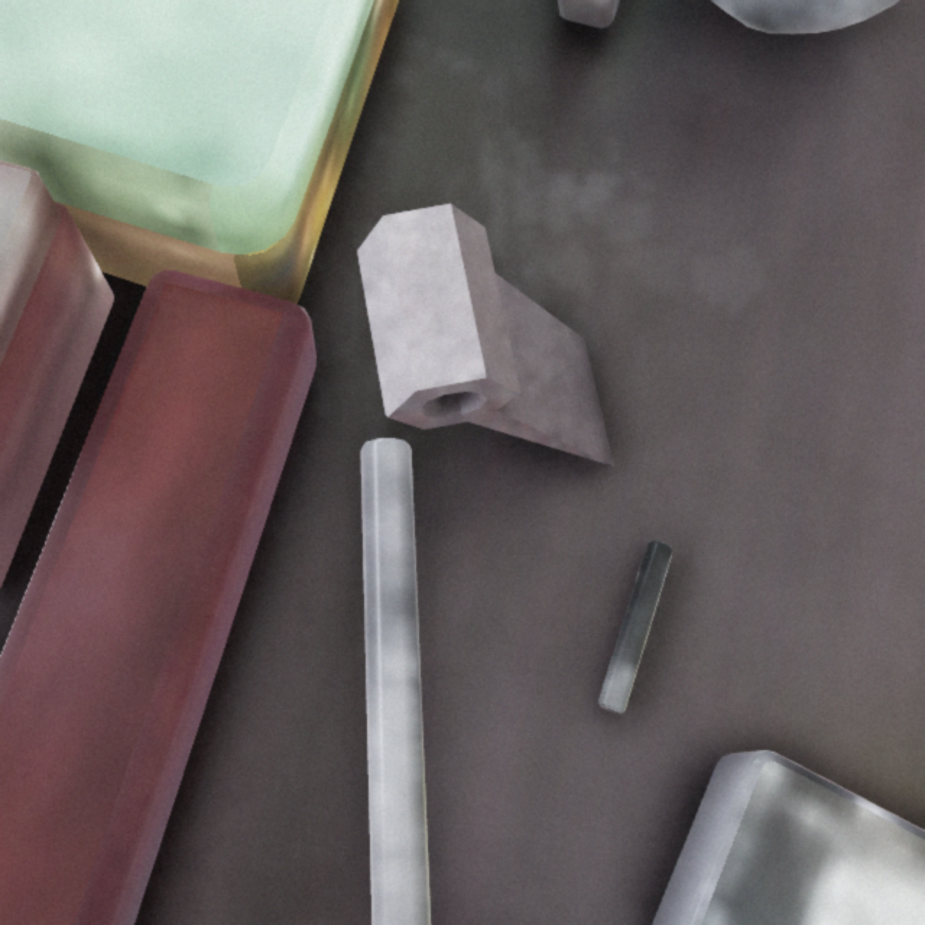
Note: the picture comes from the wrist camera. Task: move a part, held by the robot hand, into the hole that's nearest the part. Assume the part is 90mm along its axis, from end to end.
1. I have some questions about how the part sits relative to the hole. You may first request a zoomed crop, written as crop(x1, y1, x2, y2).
crop(210, 320, 620, 730)
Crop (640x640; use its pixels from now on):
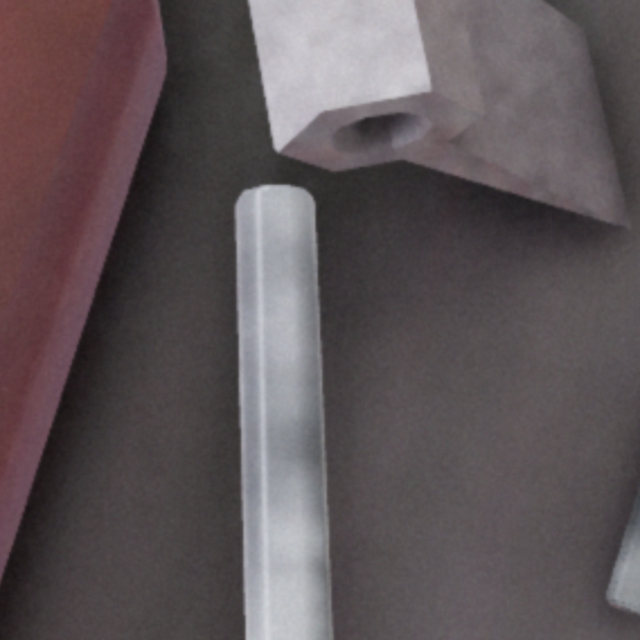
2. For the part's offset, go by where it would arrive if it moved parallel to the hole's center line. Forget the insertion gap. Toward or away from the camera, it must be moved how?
Away from the camera
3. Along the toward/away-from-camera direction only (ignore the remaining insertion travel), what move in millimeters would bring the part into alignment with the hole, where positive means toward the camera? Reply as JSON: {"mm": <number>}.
{"mm": -3.4}
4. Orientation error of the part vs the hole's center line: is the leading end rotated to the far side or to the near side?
Far side
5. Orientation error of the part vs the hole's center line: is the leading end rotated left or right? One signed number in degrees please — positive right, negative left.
7
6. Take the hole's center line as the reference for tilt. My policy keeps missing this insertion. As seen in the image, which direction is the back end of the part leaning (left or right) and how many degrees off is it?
Left, 7 degrees
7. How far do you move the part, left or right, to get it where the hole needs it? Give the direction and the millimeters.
9.6 mm right
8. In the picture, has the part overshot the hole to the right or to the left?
It has overshot to the left.
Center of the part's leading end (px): (274, 194)
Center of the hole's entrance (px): (380, 133)
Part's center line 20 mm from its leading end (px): (282, 434)
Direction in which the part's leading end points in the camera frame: [-0.06, -0.94, 0.33]
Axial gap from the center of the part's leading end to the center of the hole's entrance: 4.8 mm
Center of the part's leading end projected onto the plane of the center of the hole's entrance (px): (265, 140)
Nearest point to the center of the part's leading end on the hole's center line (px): (390, 186)
